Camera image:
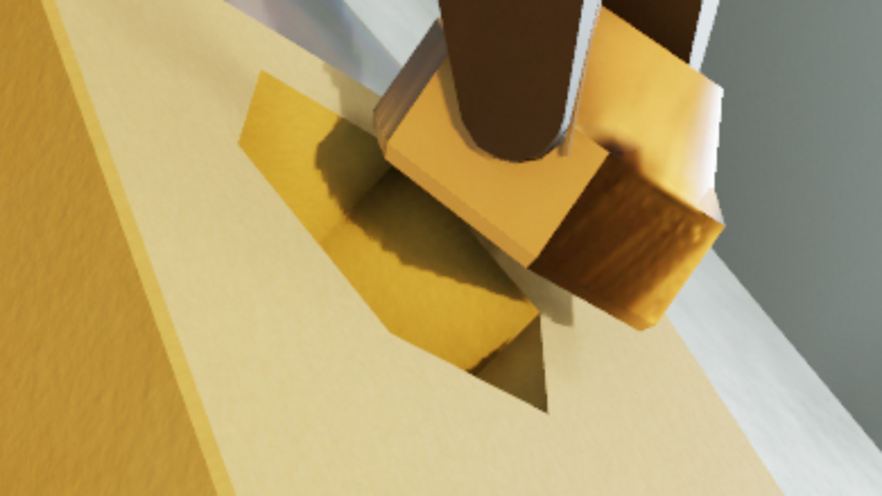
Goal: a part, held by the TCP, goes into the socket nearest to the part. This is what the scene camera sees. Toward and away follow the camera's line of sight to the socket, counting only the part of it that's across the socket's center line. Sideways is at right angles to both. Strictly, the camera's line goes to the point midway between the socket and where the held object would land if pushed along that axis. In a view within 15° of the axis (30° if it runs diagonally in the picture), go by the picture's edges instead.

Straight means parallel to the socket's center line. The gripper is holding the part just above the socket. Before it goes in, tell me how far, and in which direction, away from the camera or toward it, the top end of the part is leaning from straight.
9 degrees, away from the camera
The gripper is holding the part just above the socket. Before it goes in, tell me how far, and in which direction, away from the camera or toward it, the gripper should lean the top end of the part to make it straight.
9 degrees, toward the camera
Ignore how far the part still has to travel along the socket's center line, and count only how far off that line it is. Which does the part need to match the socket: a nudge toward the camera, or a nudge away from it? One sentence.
It needs a nudge toward the camera.
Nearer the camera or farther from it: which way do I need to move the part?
Nearer the camera.
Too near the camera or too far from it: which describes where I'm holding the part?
Too far from it.
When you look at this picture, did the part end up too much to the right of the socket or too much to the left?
right
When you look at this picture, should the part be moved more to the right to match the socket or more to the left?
left
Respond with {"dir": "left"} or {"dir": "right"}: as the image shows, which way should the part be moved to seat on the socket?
{"dir": "left"}
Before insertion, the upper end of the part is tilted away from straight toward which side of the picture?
Left
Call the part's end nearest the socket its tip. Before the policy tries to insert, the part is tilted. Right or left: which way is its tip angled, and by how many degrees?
Right, 9 degrees
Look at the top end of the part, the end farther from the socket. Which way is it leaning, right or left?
Left
